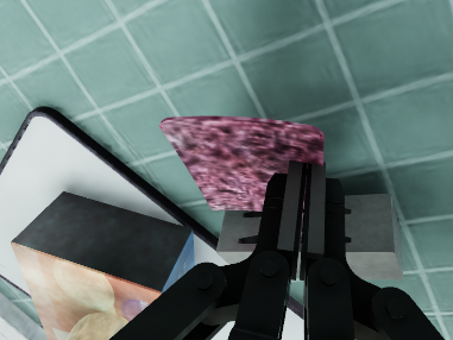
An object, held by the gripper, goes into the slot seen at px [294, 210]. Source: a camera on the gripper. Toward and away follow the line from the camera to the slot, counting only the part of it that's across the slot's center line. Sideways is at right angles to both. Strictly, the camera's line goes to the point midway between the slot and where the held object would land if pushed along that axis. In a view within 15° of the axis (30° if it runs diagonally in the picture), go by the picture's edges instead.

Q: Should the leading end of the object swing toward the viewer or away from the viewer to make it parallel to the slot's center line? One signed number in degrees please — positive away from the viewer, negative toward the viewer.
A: -14.8
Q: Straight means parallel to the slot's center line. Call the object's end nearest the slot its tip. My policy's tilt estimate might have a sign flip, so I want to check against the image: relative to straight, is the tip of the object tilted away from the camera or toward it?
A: The tip is tilted away from the camera.
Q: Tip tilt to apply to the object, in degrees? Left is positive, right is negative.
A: -7.6°
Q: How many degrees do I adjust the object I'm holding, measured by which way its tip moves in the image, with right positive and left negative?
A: 7.6°
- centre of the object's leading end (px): [265, 212]
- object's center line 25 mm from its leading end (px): [259, 193]
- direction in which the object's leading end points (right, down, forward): [0.12, 0.56, 0.82]
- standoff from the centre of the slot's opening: 6.6 mm
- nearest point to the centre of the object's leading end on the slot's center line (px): [290, 204]
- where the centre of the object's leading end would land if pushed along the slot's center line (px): [270, 218]
